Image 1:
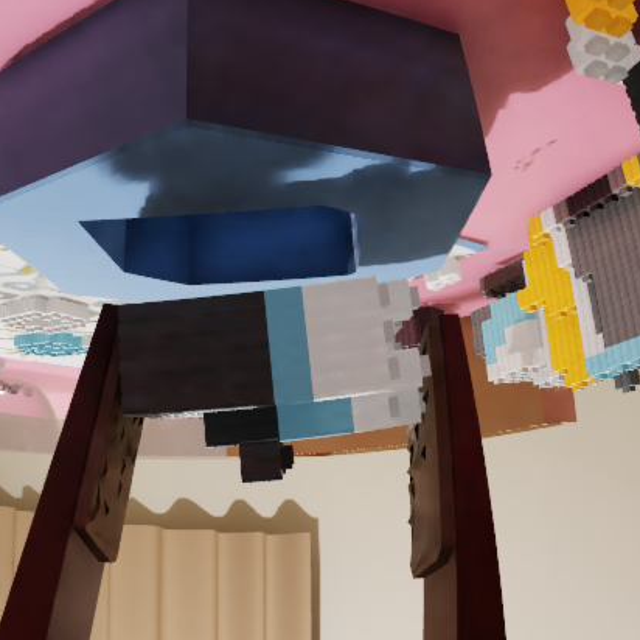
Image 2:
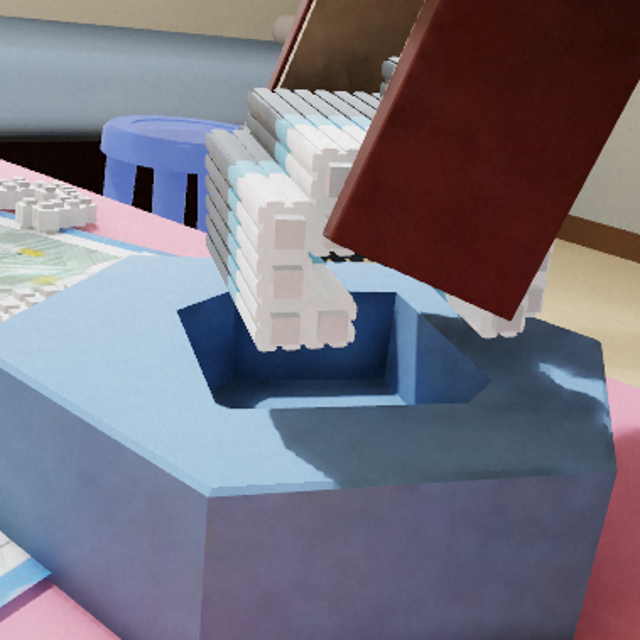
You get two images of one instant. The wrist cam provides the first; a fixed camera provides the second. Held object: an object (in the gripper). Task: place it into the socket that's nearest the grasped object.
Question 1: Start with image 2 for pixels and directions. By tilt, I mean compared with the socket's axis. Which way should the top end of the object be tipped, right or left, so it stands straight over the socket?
It should be tipped right.

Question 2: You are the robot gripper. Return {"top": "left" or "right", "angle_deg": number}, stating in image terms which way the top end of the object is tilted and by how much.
{"top": "left", "angle_deg": 2.2}

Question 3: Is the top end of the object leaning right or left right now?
Left

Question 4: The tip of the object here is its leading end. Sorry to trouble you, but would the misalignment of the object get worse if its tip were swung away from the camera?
Yes

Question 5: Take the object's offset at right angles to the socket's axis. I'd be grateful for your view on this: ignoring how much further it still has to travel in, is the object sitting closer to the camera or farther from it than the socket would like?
closer

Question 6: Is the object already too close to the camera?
Yes

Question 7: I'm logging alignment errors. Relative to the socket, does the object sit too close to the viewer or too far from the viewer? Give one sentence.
It sits too close to the viewer.

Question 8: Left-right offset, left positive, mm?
-4.5 mm

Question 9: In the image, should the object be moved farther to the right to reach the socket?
No

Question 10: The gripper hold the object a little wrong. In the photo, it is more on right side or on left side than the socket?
Right side
